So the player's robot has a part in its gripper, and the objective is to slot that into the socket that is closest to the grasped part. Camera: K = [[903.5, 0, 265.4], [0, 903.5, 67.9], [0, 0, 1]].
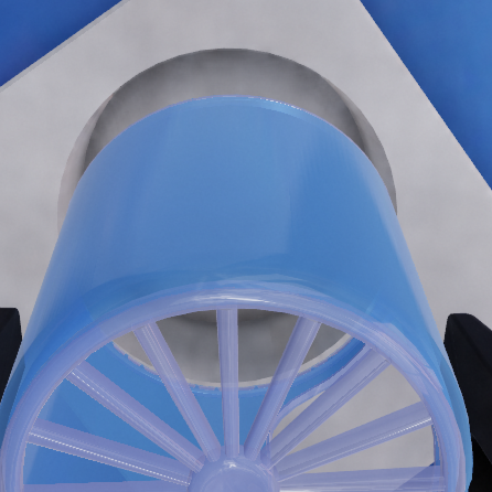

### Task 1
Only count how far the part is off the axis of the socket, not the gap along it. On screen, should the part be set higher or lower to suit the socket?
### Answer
higher

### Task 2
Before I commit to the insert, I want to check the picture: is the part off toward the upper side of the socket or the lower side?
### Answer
It's off toward the lower side in the picture.

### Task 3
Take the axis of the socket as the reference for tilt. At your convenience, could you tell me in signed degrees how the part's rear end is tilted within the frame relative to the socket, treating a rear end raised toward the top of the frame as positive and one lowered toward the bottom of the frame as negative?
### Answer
-13.0°
